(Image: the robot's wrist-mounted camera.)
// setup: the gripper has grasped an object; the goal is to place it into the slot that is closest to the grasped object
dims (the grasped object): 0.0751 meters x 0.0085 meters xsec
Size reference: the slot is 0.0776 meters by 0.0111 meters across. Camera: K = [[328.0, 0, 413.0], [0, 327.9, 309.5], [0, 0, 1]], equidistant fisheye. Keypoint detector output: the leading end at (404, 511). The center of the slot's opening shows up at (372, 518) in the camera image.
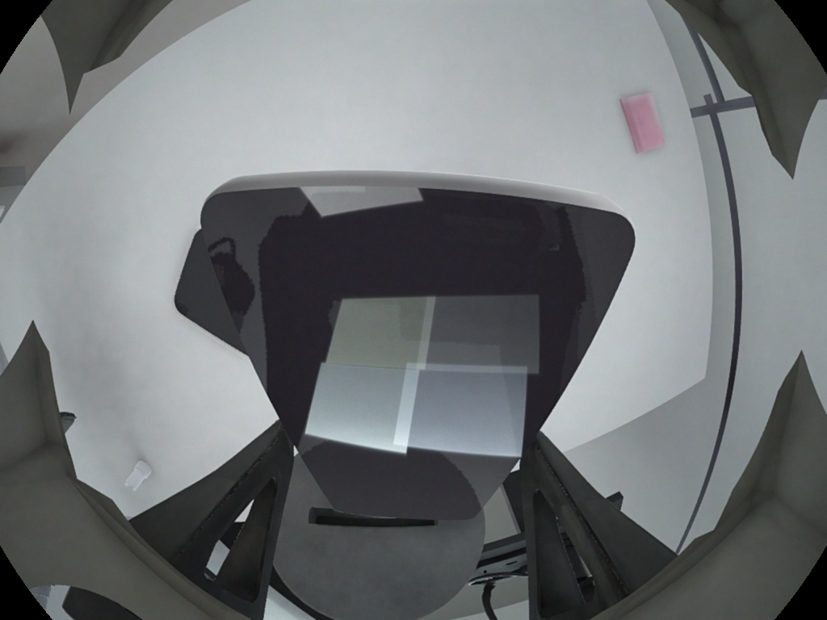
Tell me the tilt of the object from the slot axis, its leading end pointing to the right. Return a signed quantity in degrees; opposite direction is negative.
1
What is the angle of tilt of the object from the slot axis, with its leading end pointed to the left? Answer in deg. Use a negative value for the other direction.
-1
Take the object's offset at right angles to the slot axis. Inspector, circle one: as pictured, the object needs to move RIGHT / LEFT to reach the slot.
Left
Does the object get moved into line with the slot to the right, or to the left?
left
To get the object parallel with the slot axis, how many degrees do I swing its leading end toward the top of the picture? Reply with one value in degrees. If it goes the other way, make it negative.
-1
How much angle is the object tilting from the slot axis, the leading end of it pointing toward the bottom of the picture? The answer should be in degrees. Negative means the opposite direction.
-1
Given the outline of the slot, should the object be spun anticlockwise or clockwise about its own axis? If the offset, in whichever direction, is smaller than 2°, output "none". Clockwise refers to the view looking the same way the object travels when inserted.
Anticlockwise
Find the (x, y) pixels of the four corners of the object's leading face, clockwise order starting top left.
(342, 498), (468, 506), (468, 520), (339, 512)
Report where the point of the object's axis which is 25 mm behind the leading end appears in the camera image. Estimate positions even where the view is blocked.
(404, 498)
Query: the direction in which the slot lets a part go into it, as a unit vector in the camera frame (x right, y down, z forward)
[-0.04, 0.78, 0.63]
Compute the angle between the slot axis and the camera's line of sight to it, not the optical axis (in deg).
15°
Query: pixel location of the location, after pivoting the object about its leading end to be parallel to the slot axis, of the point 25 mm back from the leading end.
(405, 497)
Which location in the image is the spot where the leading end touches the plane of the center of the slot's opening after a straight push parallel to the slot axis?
(403, 520)
